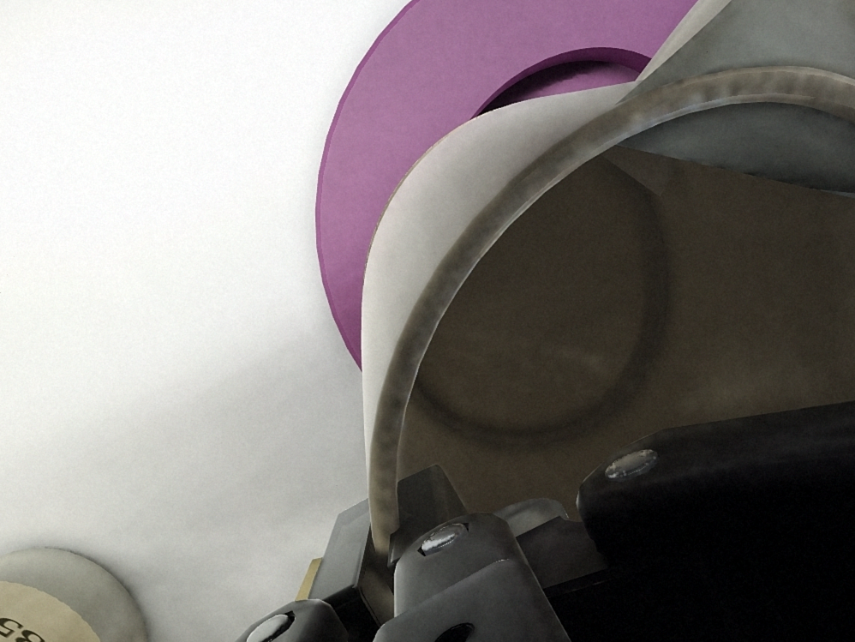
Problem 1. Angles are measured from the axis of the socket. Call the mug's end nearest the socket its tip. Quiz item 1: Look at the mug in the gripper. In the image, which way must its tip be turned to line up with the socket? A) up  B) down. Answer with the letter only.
B
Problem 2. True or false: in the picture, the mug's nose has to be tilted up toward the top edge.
False
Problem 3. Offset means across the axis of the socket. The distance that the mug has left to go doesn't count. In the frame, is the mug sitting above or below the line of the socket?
Below
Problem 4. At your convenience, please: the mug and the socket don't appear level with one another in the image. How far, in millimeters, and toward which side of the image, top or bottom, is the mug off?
Toward the bottom, 14.5 mm
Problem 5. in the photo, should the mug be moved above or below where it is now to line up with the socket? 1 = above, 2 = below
1
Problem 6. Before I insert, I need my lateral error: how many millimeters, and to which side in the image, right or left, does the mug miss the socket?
18.1 mm, left
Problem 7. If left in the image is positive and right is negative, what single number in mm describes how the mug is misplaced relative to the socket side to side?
+18.1 mm
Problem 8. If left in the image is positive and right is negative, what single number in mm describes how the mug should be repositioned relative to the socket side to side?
-18.1 mm
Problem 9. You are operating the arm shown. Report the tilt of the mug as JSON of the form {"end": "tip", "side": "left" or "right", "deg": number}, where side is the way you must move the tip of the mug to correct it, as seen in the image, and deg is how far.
{"end": "tip", "side": "right", "deg": 8}
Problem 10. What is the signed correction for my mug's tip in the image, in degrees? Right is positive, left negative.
8°
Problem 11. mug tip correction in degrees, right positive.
8
